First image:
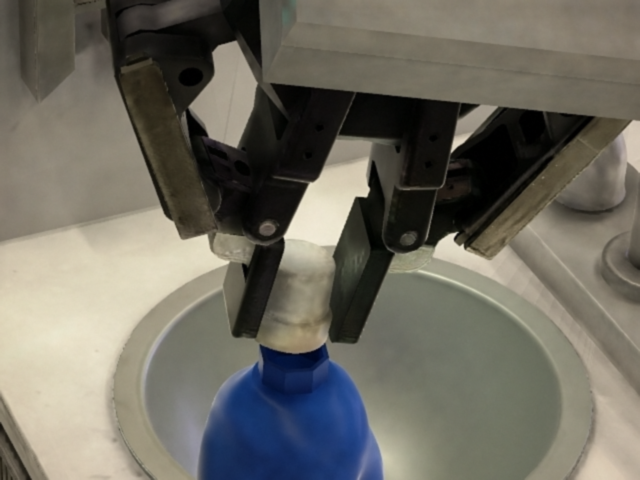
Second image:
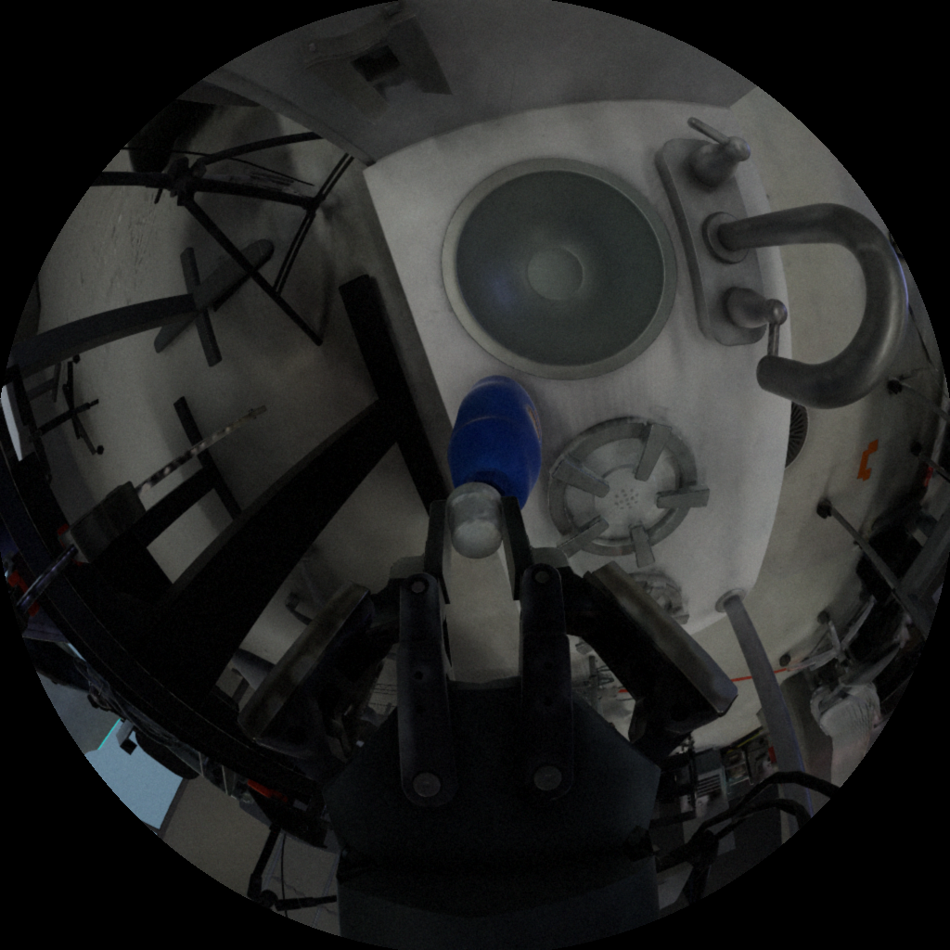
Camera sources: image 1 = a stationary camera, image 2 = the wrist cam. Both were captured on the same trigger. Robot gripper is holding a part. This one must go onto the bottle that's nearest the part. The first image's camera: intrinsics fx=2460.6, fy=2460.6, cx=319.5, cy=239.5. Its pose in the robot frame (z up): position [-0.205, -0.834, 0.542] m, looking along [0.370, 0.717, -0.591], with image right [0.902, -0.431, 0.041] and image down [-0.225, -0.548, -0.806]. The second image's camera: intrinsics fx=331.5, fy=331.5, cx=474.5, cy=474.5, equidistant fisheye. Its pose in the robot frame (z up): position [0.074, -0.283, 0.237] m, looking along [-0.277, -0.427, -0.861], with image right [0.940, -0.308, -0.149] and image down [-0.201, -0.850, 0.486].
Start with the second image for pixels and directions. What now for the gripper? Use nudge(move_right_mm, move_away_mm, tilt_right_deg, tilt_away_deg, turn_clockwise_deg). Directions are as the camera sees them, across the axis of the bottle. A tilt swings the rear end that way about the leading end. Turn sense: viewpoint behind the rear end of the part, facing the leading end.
nudge(3.2, -0.2, -11, 4, 0)
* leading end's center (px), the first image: [283, 327]
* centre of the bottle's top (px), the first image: [293, 350]
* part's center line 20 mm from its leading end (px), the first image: [299, 268]
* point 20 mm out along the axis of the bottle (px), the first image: [296, 293]
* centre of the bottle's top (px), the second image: [484, 497]
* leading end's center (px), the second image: [474, 506]
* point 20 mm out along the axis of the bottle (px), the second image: [477, 524]
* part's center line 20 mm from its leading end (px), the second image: [477, 535]
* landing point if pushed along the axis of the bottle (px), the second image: [477, 496]
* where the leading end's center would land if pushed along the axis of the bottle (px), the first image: [282, 350]
